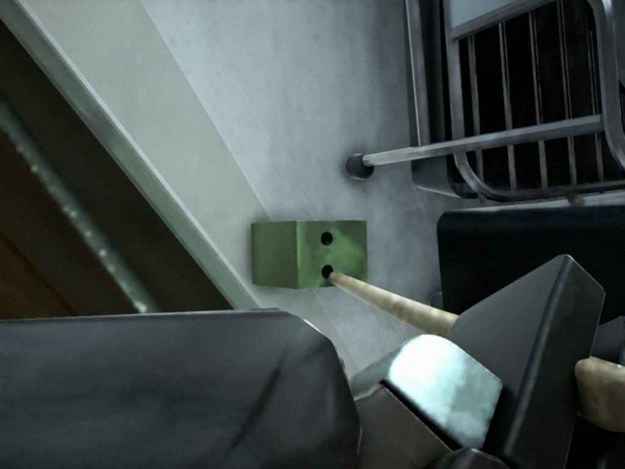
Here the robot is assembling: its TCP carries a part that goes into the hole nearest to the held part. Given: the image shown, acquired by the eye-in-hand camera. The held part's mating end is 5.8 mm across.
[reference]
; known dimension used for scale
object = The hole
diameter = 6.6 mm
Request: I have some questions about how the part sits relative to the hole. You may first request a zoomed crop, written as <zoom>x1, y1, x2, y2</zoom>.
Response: <zoom>300, 230, 400, 330</zoom>
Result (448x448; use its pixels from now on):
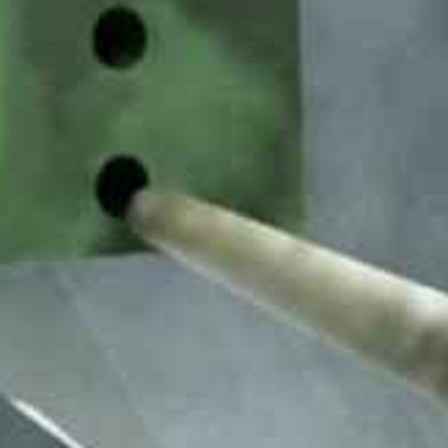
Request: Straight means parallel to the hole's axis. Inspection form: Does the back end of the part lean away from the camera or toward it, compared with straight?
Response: The back end leans 27° toward the camera.
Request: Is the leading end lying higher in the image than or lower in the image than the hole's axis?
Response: Lower
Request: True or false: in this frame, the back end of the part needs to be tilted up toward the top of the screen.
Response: True
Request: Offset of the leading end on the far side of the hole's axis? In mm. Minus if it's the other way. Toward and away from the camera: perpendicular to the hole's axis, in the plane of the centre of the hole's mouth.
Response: 3
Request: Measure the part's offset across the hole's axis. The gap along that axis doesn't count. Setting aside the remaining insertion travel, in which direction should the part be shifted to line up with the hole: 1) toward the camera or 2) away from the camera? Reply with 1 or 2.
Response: 1
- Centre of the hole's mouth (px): (122, 187)
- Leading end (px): (153, 213)
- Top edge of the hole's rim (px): (125, 154)
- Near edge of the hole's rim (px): (95, 185)
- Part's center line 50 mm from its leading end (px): (226, 244)
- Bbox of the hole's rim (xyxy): [95, 155, 149, 219]
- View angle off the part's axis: 8°
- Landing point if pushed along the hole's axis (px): (142, 212)
